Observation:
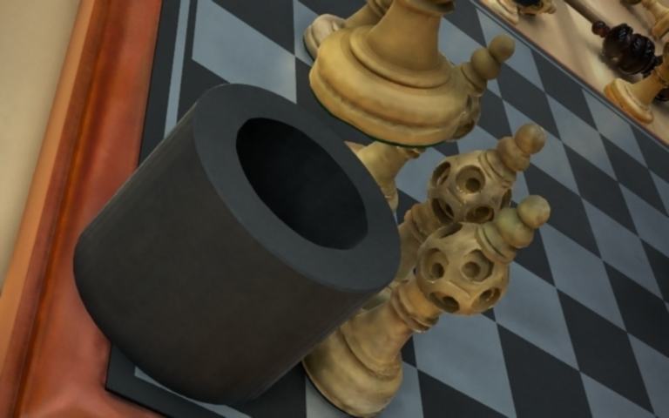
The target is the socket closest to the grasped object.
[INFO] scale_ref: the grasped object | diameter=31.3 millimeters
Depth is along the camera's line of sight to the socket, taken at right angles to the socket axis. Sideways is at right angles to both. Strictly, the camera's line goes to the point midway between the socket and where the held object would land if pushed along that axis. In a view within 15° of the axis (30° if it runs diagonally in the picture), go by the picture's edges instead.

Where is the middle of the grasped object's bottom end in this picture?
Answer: [382, 103]
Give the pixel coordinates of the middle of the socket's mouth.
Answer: [304, 182]
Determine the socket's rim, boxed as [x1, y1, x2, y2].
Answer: [236, 117, 367, 249]
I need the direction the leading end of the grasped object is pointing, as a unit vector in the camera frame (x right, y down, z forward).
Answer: [-0.29, 0.77, 0.56]
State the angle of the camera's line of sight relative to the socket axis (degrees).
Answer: 61 deg
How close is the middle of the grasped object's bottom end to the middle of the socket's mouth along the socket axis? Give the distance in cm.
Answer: 2.49 cm
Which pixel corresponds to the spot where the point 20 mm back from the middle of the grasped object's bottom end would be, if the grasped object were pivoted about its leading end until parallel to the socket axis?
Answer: [451, 35]
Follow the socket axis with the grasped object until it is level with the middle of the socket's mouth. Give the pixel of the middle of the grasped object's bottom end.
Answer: [304, 180]
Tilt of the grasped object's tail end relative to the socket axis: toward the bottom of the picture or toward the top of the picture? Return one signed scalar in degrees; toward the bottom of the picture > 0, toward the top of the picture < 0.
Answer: -22
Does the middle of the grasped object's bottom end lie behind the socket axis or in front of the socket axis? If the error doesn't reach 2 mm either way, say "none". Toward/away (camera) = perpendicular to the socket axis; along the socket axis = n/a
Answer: none
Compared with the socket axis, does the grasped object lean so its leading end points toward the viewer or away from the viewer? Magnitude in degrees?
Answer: Away, 7 deg
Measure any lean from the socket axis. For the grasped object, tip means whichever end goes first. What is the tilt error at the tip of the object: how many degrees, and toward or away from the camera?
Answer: 7° away from the camera
